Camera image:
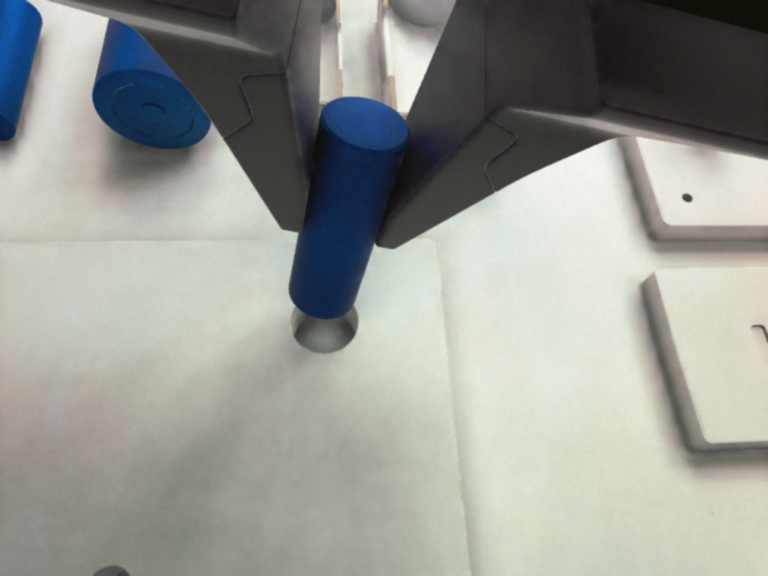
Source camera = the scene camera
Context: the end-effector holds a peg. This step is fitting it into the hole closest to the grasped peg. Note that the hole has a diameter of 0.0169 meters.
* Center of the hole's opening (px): [324, 321]
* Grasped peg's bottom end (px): [322, 293]
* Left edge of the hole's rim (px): [290, 322]
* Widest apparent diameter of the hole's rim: 68 px
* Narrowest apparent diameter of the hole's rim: 62 px
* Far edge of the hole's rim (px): [323, 290]
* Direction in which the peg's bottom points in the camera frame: [-0.23, 0.61, 0.76]
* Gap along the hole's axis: 12.7 mm
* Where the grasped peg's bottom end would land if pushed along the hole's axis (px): [322, 314]
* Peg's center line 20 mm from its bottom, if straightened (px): [320, 250]
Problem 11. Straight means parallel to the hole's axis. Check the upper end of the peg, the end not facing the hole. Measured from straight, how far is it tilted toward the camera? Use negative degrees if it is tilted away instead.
-11°
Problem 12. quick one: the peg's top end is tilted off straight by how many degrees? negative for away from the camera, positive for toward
-11°
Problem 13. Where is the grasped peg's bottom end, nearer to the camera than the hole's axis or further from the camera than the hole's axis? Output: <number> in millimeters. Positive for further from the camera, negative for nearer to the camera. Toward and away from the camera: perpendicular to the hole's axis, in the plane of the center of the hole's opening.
1.8
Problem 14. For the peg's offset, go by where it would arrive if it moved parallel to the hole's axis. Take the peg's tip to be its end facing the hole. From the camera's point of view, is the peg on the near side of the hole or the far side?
The far side.
